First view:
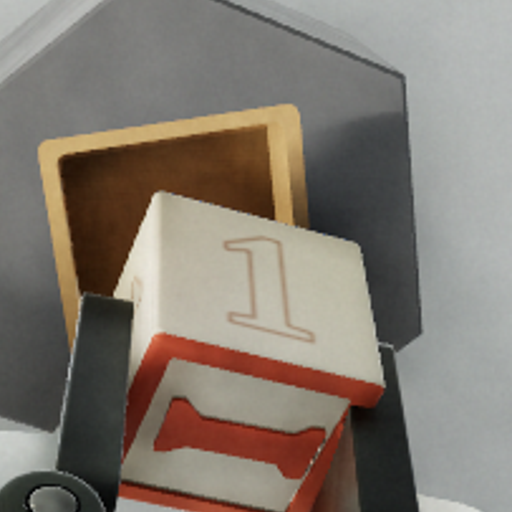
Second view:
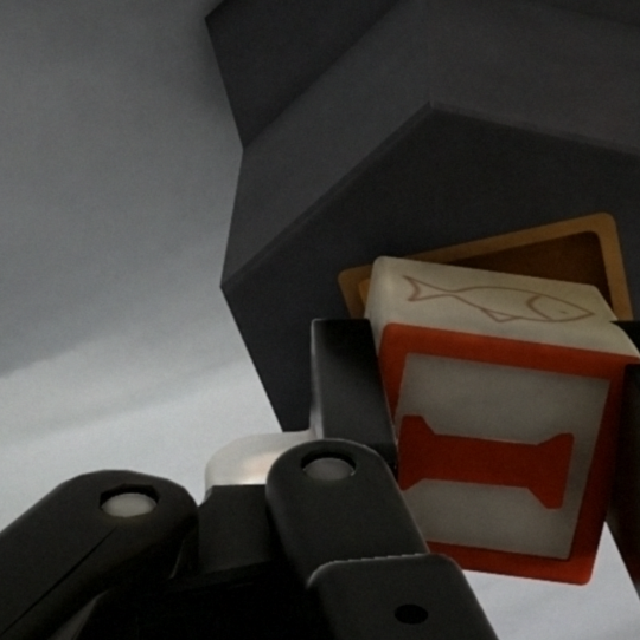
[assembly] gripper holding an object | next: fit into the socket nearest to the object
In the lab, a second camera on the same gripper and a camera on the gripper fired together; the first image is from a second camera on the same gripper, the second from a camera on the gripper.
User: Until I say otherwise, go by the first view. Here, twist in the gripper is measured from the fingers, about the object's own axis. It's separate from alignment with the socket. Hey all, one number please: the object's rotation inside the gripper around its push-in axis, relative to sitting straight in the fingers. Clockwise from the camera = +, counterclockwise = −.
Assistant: 7°
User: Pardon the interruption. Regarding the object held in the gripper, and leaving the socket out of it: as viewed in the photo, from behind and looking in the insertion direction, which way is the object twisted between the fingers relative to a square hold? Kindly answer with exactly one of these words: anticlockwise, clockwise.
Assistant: clockwise
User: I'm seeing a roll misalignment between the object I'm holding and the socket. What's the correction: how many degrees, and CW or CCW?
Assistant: 25° CCW
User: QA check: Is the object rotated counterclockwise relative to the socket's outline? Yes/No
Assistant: No
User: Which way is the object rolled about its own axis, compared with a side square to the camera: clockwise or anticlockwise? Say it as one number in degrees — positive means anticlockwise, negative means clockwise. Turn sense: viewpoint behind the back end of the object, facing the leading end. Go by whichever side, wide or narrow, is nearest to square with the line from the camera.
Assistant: -22
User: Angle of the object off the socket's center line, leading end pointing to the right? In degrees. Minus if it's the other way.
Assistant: 12
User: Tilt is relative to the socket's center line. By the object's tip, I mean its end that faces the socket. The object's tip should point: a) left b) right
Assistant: a
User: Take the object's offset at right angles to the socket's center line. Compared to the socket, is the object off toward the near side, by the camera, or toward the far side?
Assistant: Toward the far side, 5.3 mm.
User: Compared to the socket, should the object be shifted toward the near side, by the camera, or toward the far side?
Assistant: Toward the near side, 5.3 mm.
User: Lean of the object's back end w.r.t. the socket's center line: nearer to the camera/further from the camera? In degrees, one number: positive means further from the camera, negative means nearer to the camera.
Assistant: 17
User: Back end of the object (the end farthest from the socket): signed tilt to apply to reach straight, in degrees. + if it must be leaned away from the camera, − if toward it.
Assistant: -17°
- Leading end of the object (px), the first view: [223, 292]
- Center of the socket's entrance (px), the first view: [183, 246]
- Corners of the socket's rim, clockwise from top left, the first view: [53, 155], [283, 120], [305, 331], [88, 367]
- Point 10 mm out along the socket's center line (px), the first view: [191, 268]
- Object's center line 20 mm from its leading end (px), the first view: [228, 390]
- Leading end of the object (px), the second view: [466, 373]
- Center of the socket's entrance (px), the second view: [499, 348]
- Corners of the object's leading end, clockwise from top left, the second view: [372, 252], [598, 284], [554, 487], [339, 458]
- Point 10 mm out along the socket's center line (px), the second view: [503, 393]
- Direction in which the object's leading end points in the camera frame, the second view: [0.01, -0.33, 0.94]
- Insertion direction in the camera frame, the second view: [0.05, -0.64, 0.76]
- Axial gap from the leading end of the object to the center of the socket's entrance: 9.7 mm
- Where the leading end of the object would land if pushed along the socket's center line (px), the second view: [463, 330]
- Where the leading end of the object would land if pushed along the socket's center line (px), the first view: [215, 270]
